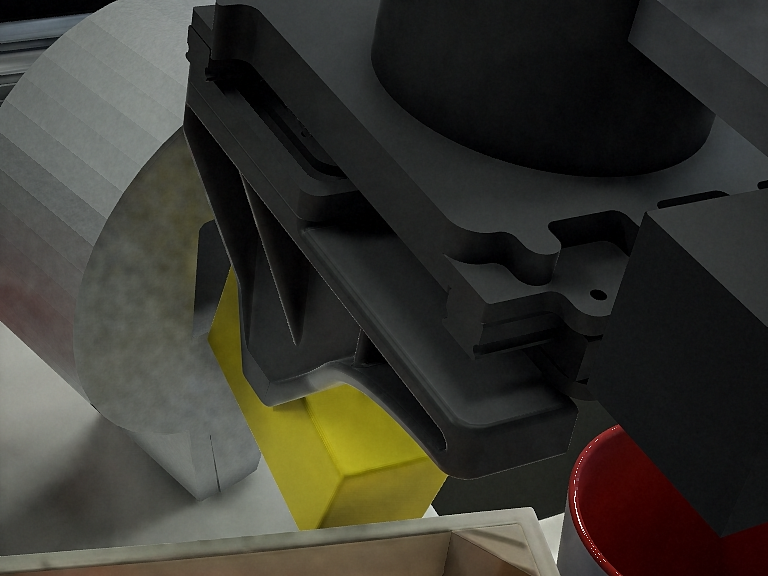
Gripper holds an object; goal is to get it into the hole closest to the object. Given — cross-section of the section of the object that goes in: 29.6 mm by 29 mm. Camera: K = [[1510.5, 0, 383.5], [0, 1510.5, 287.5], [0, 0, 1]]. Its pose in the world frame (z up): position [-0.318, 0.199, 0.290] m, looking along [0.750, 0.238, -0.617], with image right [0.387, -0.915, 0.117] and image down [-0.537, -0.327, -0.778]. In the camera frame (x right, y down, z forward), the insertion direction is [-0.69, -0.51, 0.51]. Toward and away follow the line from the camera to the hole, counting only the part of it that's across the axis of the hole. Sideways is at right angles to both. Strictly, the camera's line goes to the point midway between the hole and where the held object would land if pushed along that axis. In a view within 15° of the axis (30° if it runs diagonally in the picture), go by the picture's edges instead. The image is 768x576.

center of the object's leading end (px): x=274, y=288
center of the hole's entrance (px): x=251, y=258
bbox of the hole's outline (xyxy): [191, 177, 312, 339]
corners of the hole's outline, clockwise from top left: x=199, y=225, x=312, y=177, x=298, y=288, x=191, y=339
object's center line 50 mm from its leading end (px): x=367, y=461
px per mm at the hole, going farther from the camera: 2.5
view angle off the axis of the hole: 55 degrees
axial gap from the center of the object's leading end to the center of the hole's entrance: 7.7 mm
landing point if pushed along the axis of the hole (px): x=252, y=271
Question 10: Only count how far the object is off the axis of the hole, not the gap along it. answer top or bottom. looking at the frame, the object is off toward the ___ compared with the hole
bottom
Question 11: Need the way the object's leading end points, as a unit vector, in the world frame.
[0.61, 0.76, 0.21]
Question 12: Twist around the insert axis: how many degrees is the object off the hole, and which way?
2°, clockwise
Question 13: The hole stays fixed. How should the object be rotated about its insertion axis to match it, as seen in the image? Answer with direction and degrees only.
counterclockwise 2 degrees
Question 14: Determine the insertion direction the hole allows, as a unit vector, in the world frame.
[0.39, 0.92, 0.00]
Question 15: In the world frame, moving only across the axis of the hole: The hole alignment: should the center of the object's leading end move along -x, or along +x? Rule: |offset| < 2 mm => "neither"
neither
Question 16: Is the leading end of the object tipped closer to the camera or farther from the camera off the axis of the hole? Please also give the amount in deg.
farther, 1 degree
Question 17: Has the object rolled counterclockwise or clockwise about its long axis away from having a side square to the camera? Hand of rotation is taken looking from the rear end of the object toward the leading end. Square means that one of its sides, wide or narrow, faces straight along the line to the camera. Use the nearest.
clockwise
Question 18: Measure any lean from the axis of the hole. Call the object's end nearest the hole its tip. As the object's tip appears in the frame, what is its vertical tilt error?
Tip tilted up
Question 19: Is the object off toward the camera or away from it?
away
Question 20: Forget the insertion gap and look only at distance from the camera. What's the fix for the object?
Move it toward the camera.
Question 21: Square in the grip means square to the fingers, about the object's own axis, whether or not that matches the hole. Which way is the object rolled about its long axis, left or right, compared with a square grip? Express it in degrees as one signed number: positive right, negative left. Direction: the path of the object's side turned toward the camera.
1
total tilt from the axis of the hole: 20 degrees
